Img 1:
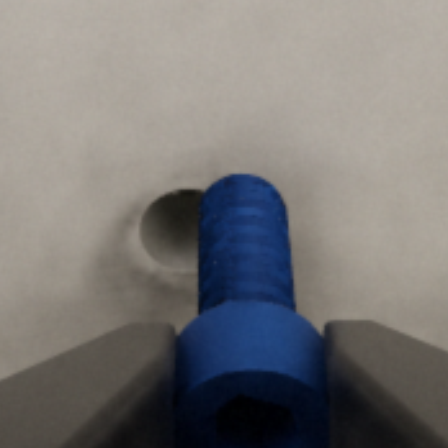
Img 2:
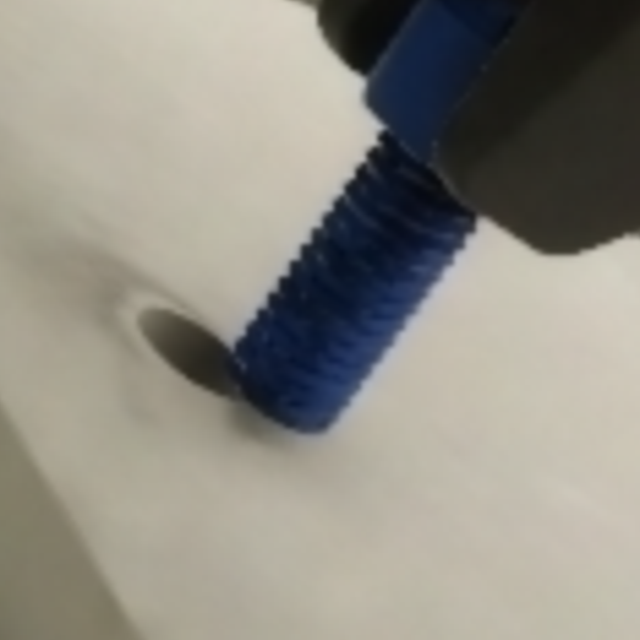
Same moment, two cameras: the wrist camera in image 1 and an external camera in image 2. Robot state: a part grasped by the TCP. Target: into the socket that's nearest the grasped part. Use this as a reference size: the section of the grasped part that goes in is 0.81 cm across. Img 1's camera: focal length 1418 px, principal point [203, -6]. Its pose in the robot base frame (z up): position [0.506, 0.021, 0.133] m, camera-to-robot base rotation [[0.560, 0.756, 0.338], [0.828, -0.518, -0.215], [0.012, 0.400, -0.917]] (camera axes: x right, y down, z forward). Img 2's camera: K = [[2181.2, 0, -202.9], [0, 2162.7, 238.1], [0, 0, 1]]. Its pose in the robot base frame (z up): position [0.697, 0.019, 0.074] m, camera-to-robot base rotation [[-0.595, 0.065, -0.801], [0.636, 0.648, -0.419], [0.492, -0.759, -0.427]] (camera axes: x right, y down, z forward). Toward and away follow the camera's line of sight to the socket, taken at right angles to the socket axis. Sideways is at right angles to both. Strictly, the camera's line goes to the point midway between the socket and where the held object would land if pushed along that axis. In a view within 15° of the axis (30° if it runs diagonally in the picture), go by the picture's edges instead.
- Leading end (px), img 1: [242, 210]
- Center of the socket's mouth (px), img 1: [188, 231]
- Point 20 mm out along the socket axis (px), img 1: [189, 368]
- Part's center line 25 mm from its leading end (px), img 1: [250, 405]
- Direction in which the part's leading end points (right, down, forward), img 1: [0.00, -0.46, 0.89]
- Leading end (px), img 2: [276, 395]
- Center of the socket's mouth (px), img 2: [197, 351]
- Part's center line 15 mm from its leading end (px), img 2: [405, 212]
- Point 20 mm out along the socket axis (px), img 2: [381, 114]
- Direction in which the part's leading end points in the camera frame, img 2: [-0.43, 0.78, 0.45]
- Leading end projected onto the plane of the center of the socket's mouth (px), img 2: [262, 412]
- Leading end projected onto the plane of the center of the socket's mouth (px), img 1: [241, 201]
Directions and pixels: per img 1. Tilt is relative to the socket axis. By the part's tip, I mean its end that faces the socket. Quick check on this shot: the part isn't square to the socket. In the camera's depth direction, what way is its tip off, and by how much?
Toward the camera, 4°
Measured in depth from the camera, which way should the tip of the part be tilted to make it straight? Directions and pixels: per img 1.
Away from the camera
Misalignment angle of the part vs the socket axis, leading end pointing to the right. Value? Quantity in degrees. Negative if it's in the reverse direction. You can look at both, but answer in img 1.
1
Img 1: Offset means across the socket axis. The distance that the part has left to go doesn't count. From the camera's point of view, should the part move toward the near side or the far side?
Toward the far side.
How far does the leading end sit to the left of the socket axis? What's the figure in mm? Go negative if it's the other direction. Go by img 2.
-5.7
